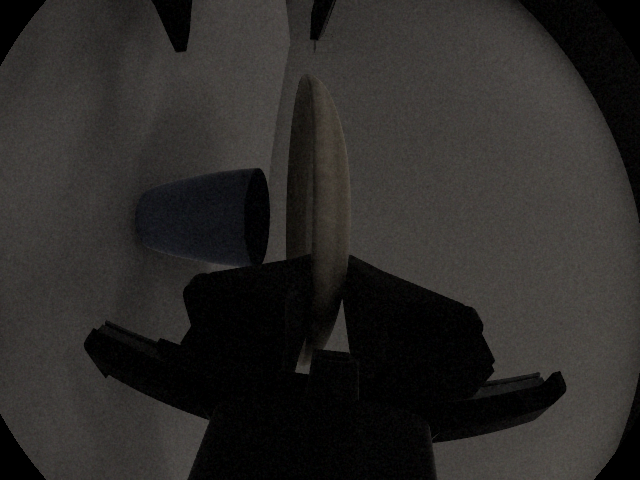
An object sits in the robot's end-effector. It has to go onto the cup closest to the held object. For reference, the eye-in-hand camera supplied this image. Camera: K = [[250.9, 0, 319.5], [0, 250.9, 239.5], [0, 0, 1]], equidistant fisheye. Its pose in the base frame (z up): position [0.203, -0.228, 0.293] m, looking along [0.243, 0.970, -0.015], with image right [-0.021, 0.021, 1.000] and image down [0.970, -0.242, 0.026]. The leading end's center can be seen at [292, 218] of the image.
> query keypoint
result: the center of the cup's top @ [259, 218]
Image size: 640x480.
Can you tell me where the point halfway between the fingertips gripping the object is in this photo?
[336, 256]
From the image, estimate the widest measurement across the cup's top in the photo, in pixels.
101 px
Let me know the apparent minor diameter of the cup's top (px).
26 px
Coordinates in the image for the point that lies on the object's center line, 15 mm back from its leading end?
[313, 218]
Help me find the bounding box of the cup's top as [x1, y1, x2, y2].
[243, 168, 269, 268]
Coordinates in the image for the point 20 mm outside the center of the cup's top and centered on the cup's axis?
[284, 218]
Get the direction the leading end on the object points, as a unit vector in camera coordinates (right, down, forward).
[-0.98, 0.00, -0.18]
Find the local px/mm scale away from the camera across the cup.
0.3
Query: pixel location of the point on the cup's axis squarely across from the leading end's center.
[294, 218]
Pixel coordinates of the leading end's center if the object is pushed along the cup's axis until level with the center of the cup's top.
[254, 217]
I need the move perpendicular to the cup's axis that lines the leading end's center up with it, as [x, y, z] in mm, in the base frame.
[2.4, 13.5, 0.0]
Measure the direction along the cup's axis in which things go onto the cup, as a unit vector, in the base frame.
[0.00, 0.00, -1.00]
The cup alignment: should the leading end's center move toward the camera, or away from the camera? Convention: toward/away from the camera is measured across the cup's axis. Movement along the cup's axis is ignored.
Away
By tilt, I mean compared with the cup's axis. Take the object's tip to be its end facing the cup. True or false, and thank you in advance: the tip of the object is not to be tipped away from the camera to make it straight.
False
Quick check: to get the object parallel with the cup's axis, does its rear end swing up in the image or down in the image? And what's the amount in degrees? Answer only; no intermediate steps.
0°
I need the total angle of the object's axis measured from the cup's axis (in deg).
11°
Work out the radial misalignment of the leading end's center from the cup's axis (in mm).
13.7 mm
